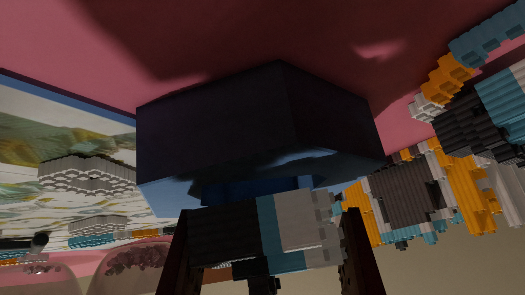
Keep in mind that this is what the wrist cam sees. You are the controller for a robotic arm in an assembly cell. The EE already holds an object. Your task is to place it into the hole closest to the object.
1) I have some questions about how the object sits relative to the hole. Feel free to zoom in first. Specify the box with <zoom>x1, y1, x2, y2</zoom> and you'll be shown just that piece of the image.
<zoom>90, 15, 370, 295</zoom>
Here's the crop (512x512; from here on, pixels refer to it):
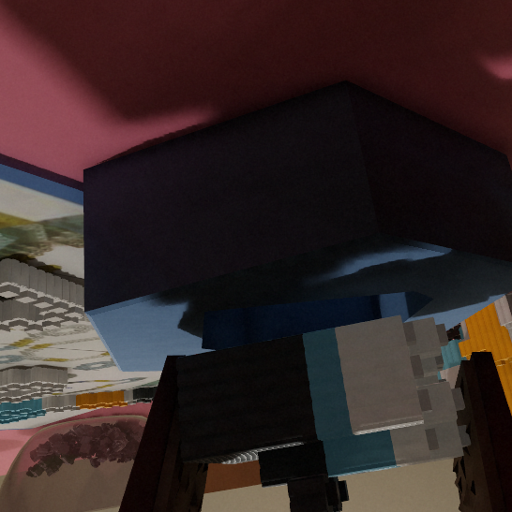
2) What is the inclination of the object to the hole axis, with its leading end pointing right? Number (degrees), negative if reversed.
1
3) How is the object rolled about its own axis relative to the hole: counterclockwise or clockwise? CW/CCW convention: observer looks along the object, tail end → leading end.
Counterclockwise
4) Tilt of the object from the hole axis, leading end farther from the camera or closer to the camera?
Farther
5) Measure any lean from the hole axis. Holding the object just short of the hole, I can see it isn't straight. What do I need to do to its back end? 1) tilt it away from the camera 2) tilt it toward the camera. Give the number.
1
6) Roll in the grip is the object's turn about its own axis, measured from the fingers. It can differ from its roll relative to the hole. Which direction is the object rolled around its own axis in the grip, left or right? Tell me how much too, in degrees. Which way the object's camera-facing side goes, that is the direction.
Left, 7 degrees
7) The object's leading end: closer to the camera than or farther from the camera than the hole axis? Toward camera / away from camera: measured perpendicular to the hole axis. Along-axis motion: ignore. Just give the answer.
Closer
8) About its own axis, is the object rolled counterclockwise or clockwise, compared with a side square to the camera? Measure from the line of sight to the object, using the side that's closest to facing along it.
Counterclockwise
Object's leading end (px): (324, 353)
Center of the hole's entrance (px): (311, 327)
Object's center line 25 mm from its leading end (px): (345, 486)
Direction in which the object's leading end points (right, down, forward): [-0.15, -0.91, 0.39]
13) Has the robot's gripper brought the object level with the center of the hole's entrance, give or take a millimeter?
No
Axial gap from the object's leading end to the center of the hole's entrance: 7.8 mm
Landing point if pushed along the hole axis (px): (318, 315)
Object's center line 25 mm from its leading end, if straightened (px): (346, 485)
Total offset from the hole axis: 9.2 mm
